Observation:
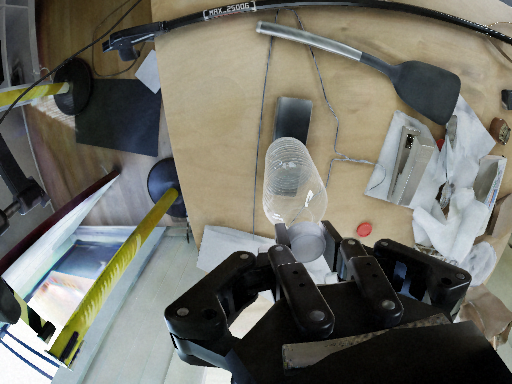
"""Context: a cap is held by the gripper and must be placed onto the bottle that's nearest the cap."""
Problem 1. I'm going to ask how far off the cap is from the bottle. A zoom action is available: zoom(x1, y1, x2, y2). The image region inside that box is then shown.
zoom(250, 150, 360, 260)
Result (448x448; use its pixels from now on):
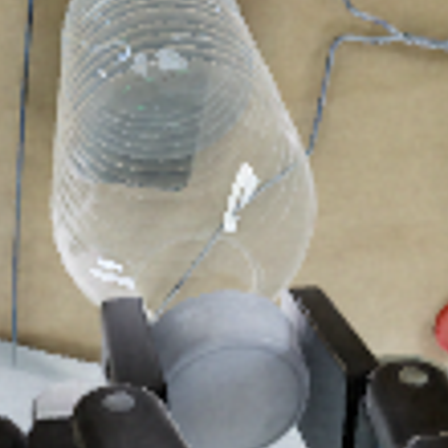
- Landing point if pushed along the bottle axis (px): x=200, y=263
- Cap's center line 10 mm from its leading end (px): x=227, y=396
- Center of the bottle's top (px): x=197, y=294
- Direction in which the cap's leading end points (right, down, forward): [-0.01, -0.45, 0.89]
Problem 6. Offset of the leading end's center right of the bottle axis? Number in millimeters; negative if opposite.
2
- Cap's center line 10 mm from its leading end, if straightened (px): x=223, y=395
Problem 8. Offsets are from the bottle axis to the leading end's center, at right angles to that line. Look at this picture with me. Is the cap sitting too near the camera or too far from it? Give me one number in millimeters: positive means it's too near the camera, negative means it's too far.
+7 mm
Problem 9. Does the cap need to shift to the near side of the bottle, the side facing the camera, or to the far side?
far
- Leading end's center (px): x=217, y=359
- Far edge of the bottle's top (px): x=206, y=349
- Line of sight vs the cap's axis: 39 degrees
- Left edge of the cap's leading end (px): x=135, y=376
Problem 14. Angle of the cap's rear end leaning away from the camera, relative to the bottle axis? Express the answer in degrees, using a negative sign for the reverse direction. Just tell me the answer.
2
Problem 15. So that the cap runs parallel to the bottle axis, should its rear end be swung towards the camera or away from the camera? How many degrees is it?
Towards, 2 degrees
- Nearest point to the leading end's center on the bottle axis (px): x=212, y=392
